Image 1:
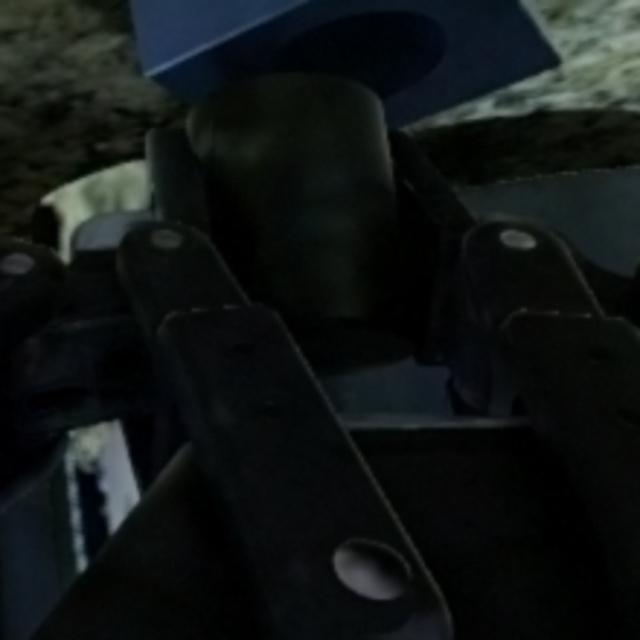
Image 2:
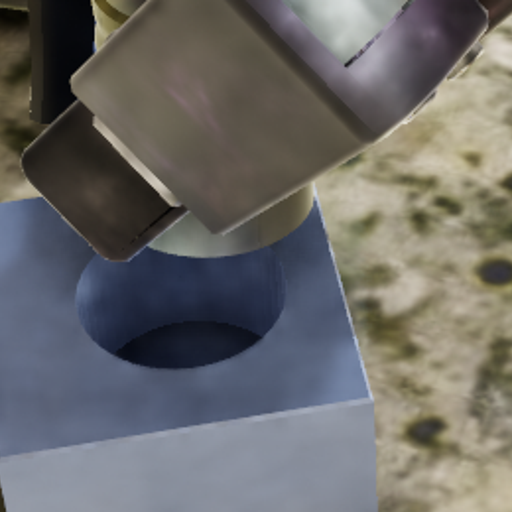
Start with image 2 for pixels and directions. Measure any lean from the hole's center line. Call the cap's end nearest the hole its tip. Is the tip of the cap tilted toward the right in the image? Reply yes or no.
no

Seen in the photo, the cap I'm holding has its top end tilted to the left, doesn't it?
No

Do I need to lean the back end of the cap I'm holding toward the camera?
Yes.

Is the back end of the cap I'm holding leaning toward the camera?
No.

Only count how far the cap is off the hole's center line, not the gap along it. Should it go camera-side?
Yes.

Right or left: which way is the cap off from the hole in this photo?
It's off to the right.
